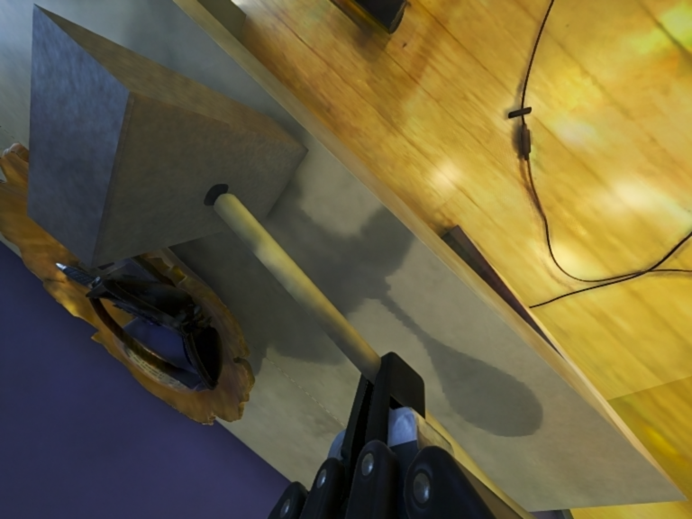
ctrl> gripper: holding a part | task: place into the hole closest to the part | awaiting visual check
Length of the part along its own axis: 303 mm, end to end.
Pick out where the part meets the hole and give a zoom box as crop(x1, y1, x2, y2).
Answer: crop(190, 150, 300, 260)
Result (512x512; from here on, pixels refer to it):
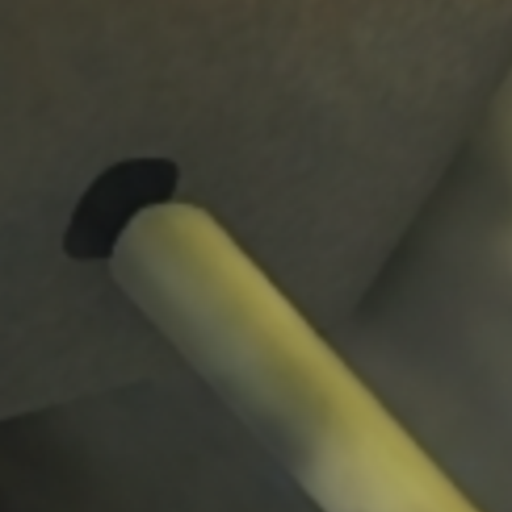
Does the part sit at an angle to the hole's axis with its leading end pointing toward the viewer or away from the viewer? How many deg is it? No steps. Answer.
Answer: 6° away
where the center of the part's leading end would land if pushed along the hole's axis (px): (112, 201)
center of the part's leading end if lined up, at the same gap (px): (162, 245)
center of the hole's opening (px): (123, 209)
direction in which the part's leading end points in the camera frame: [-0.68, -0.73, 0.06]
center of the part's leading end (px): (153, 237)
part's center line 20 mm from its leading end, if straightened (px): (301, 369)
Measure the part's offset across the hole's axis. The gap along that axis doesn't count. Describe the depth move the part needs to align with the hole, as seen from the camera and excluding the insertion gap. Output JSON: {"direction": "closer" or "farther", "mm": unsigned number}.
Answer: {"direction": "farther", "mm": 2}
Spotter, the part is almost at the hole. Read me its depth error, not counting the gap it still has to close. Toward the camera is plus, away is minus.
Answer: +2 mm
